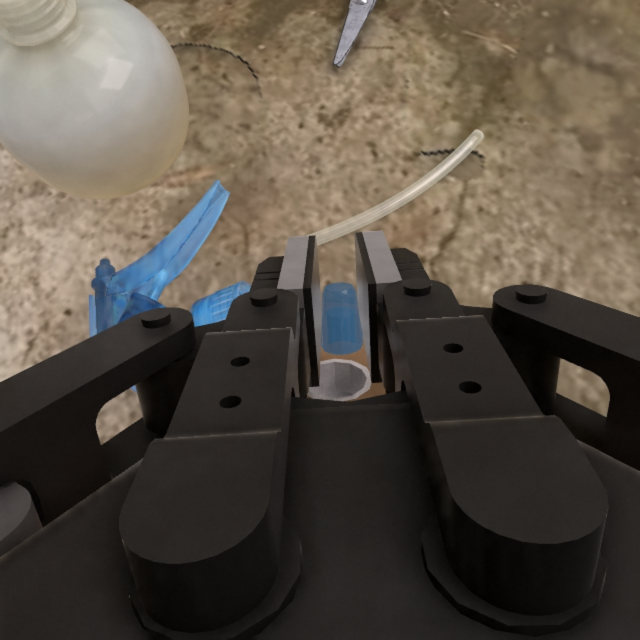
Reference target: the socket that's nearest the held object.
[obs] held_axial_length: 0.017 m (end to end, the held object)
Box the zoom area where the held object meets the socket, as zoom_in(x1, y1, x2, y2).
zoom_in(220, 270, 410, 460)
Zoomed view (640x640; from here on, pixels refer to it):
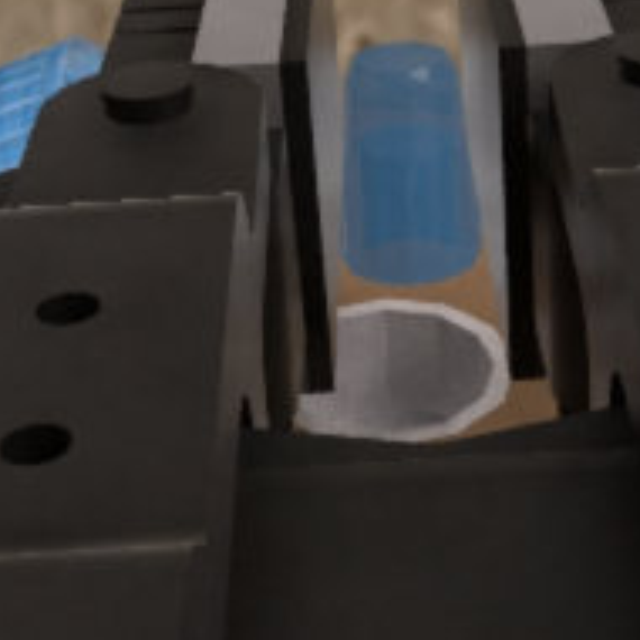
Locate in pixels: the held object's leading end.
(411, 258)
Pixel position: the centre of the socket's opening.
(387, 368)
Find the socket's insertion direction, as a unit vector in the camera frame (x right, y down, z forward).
[0.05, 0.87, 0.49]
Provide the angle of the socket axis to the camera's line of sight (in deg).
55 degrees
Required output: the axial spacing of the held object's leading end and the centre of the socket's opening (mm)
9.3 mm
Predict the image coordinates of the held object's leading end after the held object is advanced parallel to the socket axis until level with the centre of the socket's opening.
(415, 353)
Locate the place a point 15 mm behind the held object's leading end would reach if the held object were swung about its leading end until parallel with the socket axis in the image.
(404, 90)
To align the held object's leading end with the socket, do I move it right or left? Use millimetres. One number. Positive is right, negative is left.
-2.3
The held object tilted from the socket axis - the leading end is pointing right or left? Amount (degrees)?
Right, 1 degree
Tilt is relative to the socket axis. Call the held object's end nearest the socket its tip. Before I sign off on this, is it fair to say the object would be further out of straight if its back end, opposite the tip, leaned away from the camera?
Yes
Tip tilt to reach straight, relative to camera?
8° away from the camera.
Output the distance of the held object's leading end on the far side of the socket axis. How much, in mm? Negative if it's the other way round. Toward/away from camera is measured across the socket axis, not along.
1.9
